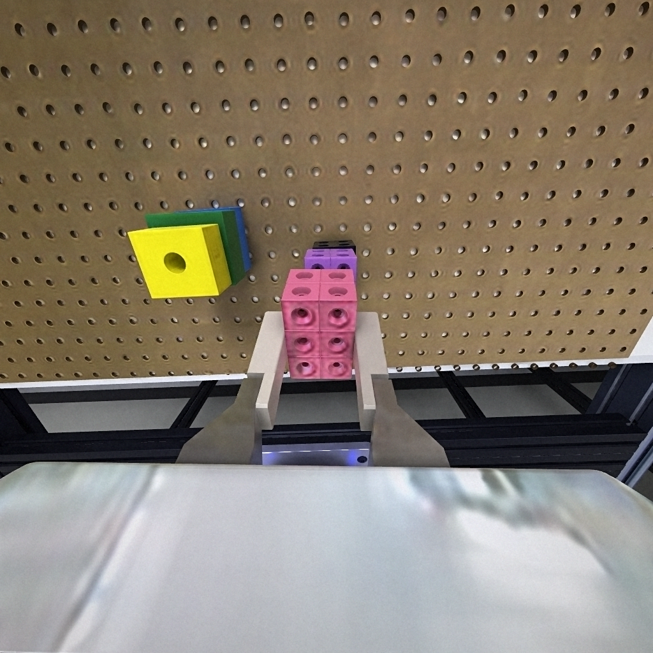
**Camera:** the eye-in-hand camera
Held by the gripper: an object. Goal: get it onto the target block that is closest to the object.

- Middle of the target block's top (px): x=330, y=294
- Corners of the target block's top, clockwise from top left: x=303, y=257, x=357, y=256, x=354, y=326, x=307, y=327
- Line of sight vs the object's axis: 32.2°
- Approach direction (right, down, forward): [0.00, -0.44, 0.90]
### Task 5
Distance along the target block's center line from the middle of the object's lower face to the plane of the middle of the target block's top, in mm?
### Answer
Unclear from this far: about 15 to 37 mm. A closer look would settle it.
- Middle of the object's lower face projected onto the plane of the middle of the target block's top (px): x=322, y=294
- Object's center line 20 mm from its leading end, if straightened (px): x=321, y=319
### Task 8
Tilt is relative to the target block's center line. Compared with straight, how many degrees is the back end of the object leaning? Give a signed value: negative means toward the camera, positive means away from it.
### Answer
+10.3°
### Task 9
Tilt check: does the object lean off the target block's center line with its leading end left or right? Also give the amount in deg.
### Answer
0.7° right
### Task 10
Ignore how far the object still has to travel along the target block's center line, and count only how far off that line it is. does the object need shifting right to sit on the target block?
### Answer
yes
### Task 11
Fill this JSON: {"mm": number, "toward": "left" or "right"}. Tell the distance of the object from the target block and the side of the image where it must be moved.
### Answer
{"mm": 6.5, "toward": "right"}
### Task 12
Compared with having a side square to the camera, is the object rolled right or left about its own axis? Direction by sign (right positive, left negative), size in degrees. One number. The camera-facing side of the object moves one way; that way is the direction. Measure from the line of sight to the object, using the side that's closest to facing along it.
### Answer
-3.6
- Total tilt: 10.3°
